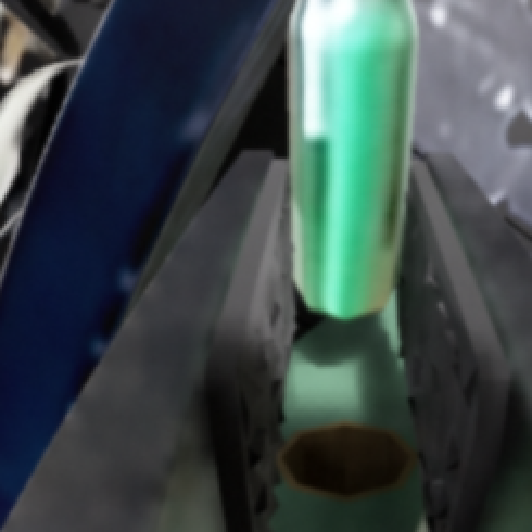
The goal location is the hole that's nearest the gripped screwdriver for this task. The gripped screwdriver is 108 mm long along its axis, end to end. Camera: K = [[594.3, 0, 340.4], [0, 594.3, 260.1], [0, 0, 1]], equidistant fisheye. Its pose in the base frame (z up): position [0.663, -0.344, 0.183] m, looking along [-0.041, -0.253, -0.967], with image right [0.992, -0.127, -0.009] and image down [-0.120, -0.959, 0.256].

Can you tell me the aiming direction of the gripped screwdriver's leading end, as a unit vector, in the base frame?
[-0.14, -0.90, -0.42]

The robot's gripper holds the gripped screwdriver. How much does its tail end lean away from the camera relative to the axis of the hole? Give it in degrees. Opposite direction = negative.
-25

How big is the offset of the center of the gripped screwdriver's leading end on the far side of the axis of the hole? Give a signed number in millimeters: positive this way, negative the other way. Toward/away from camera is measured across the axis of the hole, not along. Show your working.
Leading end at (345, 292), hole at (345, 457)
Gap along the axis ≈ 25.4 mm
Pushed straight in, it lands at (345, 450)
Its miss has a component of 6.8 px away from the camera
Scale that way ≈ 3.61 px/mm
Offset = 6.8 / 3.61 = 1.9 mm
So: 1.9

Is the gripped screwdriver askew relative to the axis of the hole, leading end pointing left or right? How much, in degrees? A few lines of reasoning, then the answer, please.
Leading end at (345, 292)
30 mm back along its center line: (352, 84)
If it were straight, that would be at (345, 66)
The difference has a component of 5.7 px right
At about 8.57 px/mm, that's 5.7 / 8.57 = 0.7 mm
Its tail end leans asin(0.7 / 30) = 1° that way, so its leading end points left
So: left, 1°

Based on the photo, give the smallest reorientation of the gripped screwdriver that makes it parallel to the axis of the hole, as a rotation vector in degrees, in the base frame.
[-25, 3, 1]

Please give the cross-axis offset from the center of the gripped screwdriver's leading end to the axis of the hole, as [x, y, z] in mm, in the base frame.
[0.0, 0.0, 1.9]

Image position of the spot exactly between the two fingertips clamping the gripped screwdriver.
(346, 242)

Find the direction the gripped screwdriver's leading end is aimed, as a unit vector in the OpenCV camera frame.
[-0.02, 0.77, 0.64]

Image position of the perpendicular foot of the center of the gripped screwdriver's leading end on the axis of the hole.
(346, 296)
